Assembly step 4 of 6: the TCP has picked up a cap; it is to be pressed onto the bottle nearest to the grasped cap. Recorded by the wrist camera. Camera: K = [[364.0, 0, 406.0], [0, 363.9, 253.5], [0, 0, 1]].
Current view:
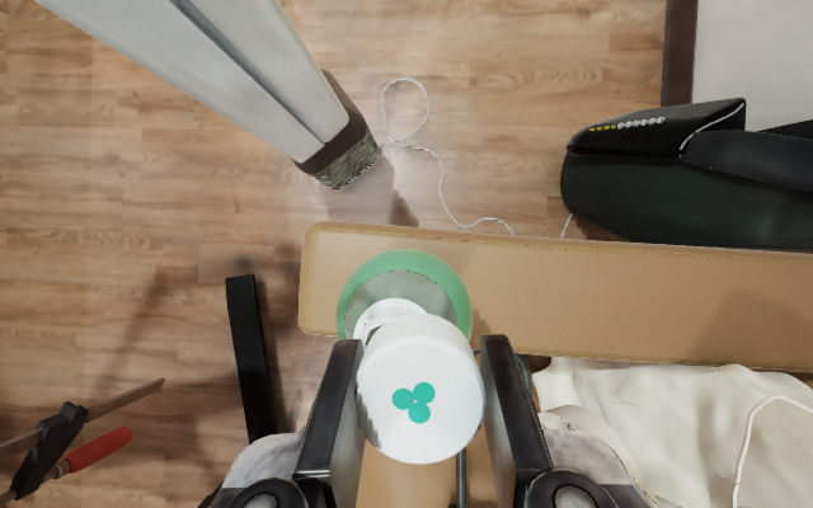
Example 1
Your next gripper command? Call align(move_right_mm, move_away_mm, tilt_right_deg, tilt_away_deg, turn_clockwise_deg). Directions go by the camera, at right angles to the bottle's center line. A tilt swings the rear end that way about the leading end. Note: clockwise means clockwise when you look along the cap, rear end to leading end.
align(-9.2, 5.1, -2, -5, 0)
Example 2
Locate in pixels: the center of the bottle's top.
[389, 354]
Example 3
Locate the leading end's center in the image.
[418, 367]
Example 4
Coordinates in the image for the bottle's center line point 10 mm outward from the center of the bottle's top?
[386, 364]
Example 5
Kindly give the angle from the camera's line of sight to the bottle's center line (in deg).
17.5°
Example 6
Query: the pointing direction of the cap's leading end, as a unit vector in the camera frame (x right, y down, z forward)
[0.03, -0.12, 0.99]
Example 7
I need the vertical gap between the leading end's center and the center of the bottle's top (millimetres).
21.1 mm
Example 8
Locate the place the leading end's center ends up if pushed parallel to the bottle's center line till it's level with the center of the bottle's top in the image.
[420, 345]
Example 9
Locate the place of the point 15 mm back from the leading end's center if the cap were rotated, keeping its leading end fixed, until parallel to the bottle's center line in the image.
[417, 388]
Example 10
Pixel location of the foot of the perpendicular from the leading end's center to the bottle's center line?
[381, 377]
